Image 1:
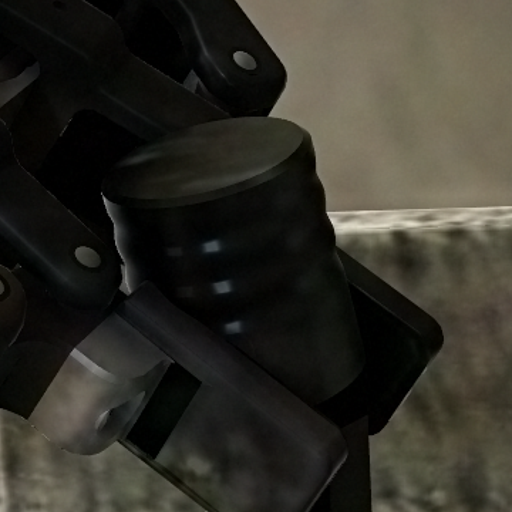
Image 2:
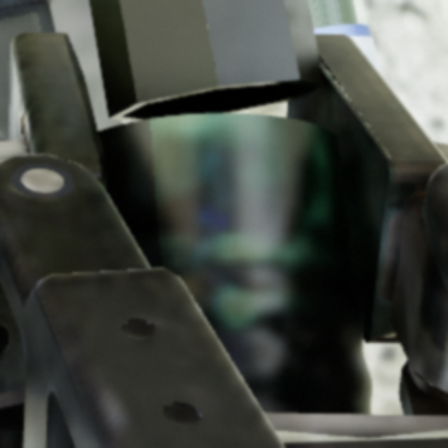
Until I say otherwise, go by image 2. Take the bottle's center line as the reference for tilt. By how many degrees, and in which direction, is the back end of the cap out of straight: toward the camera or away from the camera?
10°, toward the camera
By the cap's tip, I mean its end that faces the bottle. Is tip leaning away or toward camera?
away
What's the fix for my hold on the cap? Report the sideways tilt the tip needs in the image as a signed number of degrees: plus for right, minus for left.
-5°
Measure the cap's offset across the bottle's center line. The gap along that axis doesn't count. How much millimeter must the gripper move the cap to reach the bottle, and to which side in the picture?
2.6 mm to the right
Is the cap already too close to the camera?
Yes
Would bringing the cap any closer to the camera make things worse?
Yes
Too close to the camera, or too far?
Too close.
